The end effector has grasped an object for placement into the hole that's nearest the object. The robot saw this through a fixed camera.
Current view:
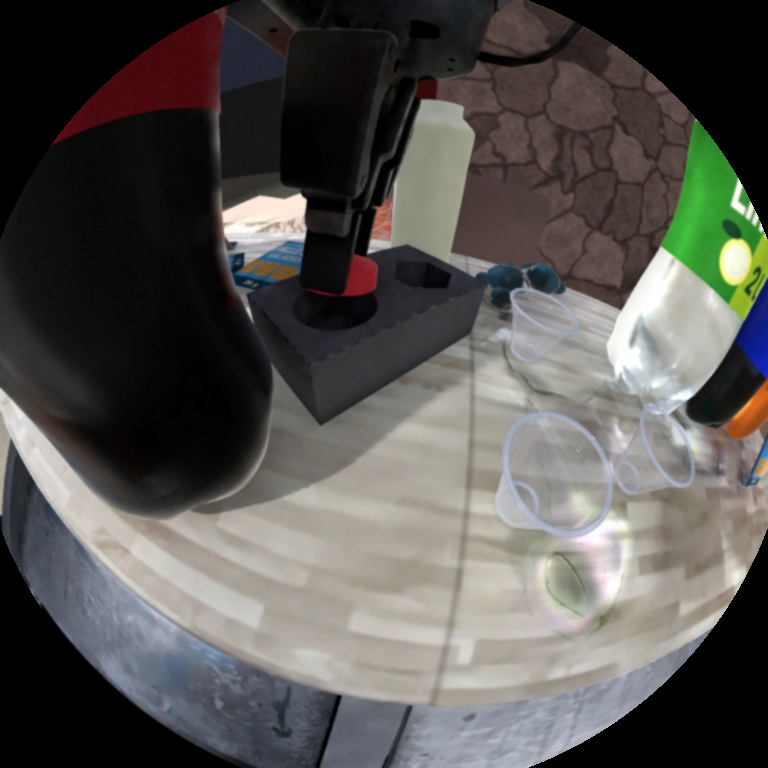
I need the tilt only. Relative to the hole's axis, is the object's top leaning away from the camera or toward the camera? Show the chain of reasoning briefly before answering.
If it were straight, the object would be seen about 62° from end-on
It's seen about 71° from end-on
Its top leans 71 - 62 = 9° away from the camera, so its lower end points toward the camera
=> away
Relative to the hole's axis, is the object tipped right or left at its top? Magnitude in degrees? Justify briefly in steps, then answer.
Lower end at (339, 283)
10 mm back along its center line: (340, 265)
If it were straight, that would be at (339, 266)
The difference has a component of 1.4 px right
At about 1.92 px/mm, that's 1.4 / 1.92 = 0.7 mm
Its top leans asin(0.7 / 10) = 4° that way, so its lower end points left
=> right, 4 deg
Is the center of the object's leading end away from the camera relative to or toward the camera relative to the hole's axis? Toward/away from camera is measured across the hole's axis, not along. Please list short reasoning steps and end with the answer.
Lower end at (339, 283), hole at (335, 304)
Gap along the axis ≈ 3.9 mm
Pushed straight in, it lands at (339, 289)
Its miss has a component of 14.5 px away from the camera
Scale that way ≈ 0.96 px/mm
Offset = 14.5 / 0.96 = 15.1 mm
=> away
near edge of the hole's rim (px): (335, 330)
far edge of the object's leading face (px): (338, 272)
